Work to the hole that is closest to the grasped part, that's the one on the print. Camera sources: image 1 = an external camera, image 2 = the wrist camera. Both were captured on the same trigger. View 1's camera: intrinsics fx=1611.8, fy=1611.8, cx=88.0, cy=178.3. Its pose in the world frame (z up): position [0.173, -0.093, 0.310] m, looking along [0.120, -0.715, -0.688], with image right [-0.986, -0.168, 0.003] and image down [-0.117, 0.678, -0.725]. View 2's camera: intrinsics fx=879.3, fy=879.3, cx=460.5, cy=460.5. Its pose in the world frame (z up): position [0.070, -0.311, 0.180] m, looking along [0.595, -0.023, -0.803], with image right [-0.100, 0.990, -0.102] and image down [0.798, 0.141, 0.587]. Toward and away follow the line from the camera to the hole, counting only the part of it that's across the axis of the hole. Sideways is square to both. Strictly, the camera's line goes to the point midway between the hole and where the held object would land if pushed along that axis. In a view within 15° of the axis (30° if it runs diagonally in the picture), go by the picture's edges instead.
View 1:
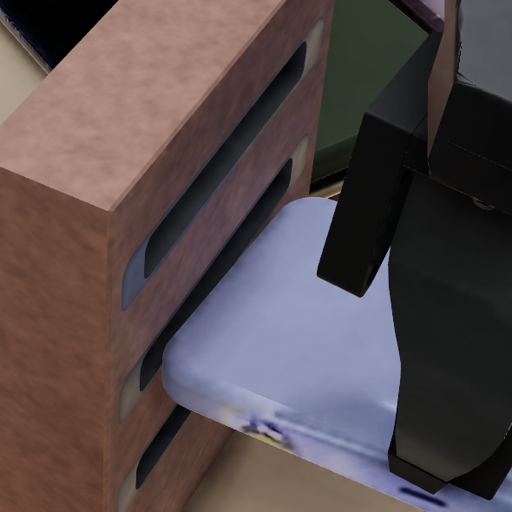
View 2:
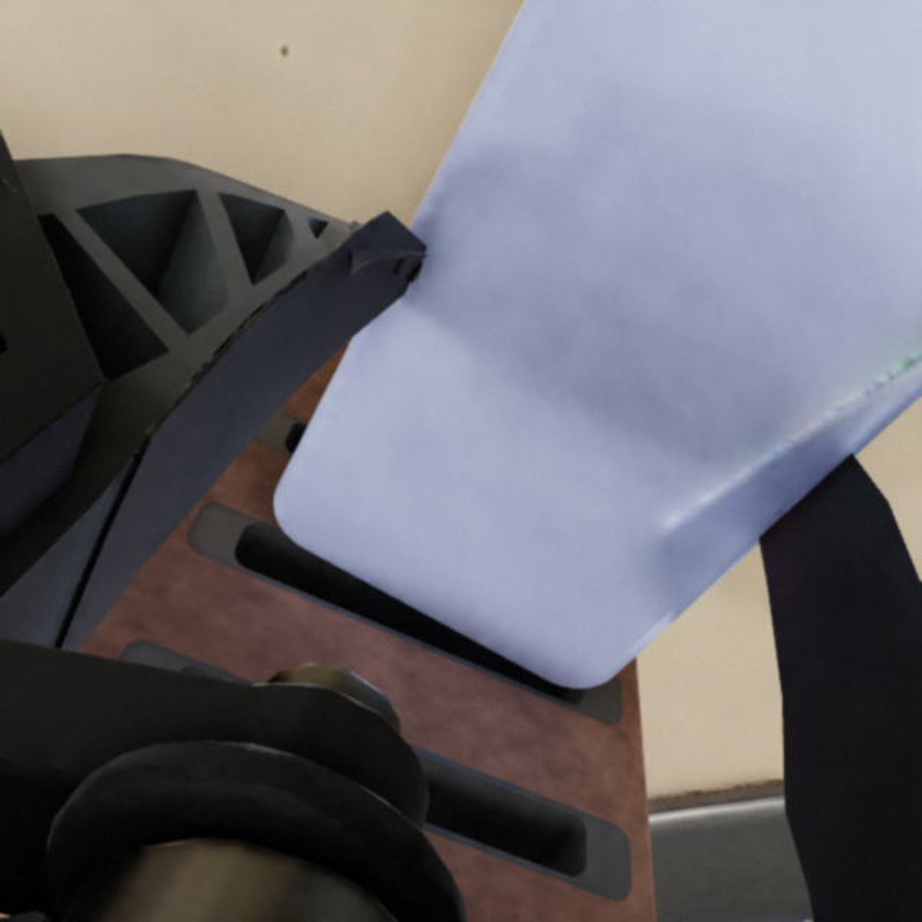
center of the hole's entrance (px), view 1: (220, 267)
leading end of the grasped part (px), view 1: (225, 282)
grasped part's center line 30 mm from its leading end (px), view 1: (362, 335)
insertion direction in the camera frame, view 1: [-0.86, -0.35, 0.37]
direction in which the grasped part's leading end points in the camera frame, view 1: [-0.85, -0.32, 0.41]
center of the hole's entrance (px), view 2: (418, 616)
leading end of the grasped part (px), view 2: (430, 603)
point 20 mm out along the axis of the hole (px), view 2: (469, 543)
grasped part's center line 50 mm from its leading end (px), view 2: (582, 406)
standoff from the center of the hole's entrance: 1.8 mm
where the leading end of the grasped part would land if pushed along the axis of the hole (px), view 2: (425, 609)
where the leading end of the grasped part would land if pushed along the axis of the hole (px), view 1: (217, 278)
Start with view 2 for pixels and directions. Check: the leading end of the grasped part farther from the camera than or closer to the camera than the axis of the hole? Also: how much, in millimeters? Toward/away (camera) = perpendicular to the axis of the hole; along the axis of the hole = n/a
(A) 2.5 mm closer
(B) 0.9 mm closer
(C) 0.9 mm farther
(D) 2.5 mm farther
D
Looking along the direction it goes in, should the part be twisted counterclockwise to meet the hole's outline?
Yes.
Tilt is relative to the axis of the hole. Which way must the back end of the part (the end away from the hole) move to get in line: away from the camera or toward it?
Away from the camera
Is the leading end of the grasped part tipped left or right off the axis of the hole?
left
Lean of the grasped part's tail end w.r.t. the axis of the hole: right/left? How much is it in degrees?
right, 2°
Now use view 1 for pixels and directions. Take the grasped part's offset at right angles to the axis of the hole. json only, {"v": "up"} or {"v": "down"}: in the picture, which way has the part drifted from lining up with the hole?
{"v": "down"}
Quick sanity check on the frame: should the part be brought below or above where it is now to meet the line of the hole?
Above
